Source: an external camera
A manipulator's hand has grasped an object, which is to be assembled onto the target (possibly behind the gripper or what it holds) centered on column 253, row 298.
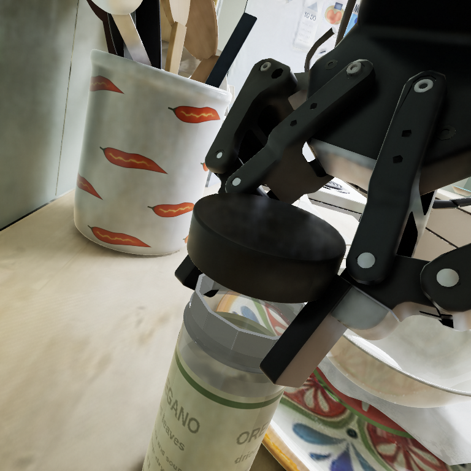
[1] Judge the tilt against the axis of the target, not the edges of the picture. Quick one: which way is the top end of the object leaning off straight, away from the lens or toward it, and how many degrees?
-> Toward the lens, 4°
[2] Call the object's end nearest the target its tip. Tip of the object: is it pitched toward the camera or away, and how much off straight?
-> Away, 4°
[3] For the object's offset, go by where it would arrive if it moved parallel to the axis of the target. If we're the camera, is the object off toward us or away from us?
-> toward us
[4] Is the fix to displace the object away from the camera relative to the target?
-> Yes
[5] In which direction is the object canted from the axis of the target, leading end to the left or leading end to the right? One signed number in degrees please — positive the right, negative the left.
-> 3
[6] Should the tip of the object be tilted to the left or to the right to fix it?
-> The tip should be tilted to the left.
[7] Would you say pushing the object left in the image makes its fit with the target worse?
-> Yes
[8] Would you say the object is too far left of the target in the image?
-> Yes
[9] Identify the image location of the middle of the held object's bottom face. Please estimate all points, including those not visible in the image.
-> (260, 257)
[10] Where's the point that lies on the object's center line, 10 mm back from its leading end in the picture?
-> (268, 231)
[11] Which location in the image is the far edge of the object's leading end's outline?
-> (270, 230)
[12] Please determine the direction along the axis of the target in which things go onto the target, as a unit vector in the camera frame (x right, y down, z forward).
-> [-0.29, 0.89, 0.35]
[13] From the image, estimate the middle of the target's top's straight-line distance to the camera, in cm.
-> 12.9 cm
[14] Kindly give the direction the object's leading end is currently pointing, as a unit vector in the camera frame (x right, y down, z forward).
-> [-0.22, 0.88, 0.42]
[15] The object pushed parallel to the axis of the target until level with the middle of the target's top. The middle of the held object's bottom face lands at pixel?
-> (244, 302)
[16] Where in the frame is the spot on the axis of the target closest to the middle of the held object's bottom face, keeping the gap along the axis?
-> (270, 254)
